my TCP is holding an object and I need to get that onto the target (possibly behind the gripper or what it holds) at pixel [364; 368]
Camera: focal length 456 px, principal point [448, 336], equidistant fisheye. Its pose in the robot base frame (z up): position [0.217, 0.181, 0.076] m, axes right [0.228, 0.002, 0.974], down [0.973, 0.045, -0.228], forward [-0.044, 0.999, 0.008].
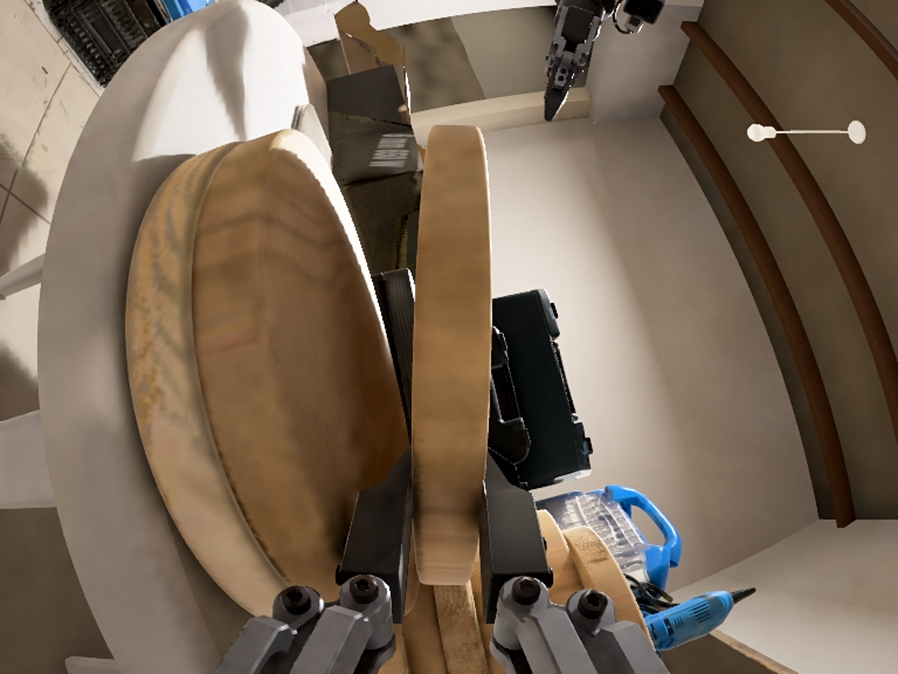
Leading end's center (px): [428, 354]
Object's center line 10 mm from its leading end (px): [449, 355]
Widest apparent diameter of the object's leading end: 455 px
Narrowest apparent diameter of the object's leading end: 22 px
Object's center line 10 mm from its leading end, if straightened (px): [448, 349]
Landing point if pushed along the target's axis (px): [372, 367]
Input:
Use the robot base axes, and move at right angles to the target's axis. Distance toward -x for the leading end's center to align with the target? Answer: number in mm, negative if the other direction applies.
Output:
-0.2
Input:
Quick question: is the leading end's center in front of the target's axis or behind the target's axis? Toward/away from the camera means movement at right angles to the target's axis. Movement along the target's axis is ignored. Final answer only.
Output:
Behind
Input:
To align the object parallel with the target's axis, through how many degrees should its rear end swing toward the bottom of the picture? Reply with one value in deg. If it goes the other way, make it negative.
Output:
-15
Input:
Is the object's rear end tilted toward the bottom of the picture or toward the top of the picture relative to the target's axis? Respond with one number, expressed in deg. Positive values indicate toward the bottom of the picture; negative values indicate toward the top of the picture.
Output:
15
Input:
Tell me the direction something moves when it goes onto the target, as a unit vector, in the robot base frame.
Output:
[0.00, 0.00, -1.00]
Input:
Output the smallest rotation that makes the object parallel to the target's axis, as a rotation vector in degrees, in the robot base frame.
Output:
[1, -15, 0]
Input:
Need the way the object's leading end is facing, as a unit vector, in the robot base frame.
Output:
[-0.25, -0.01, -0.97]
